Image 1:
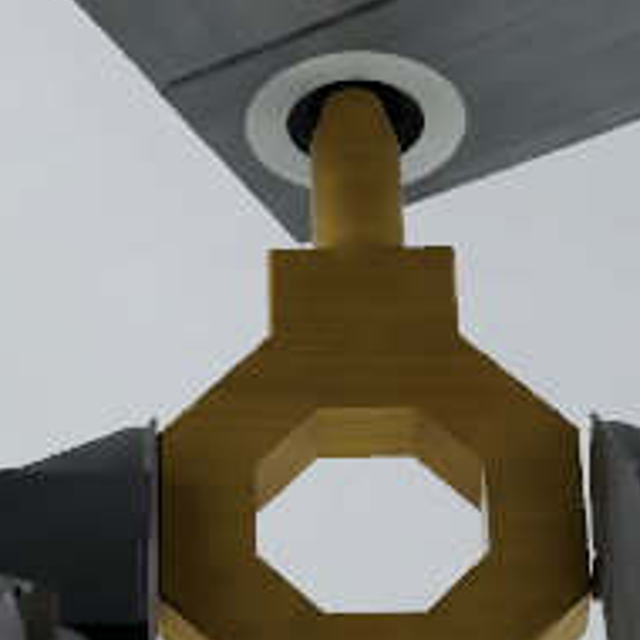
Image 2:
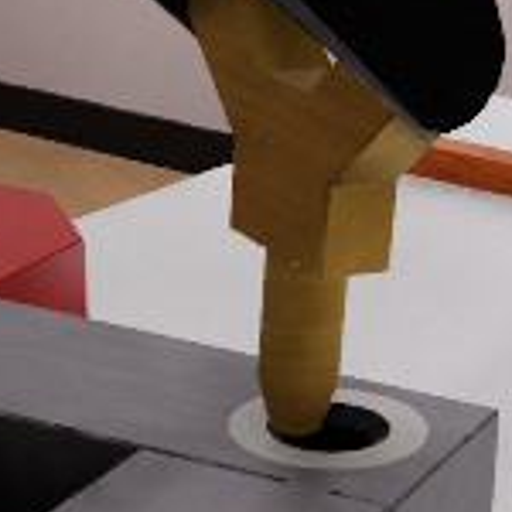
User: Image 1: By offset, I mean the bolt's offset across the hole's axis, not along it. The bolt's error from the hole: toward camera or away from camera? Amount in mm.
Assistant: Toward camera, 3 mm.
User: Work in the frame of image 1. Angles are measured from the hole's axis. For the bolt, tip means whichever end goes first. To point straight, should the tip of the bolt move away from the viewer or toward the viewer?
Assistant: away
